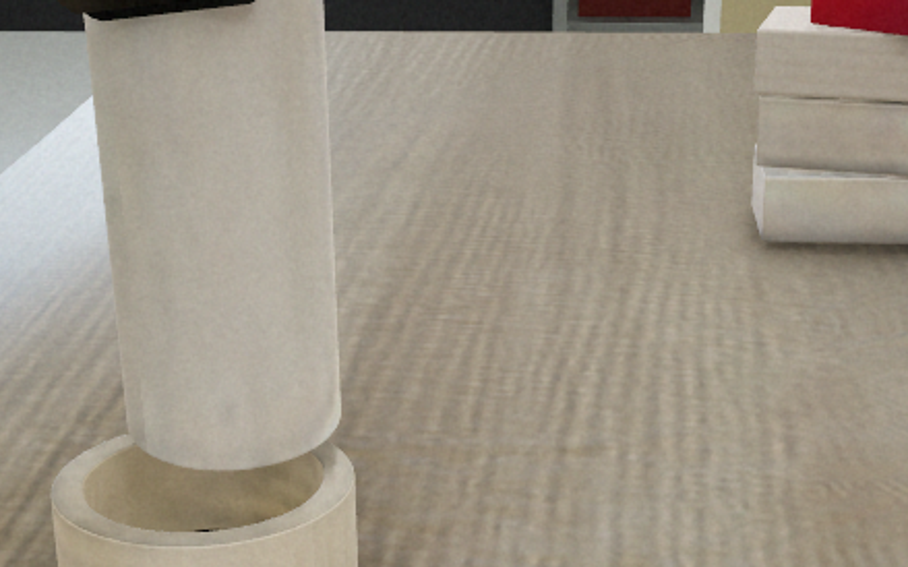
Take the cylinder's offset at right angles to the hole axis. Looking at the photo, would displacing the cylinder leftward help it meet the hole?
Yes
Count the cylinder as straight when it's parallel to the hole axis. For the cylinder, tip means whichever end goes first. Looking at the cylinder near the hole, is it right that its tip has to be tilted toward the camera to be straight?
Yes
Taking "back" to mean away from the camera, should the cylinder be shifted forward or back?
forward
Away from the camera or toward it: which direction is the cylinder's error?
Away from the camera.
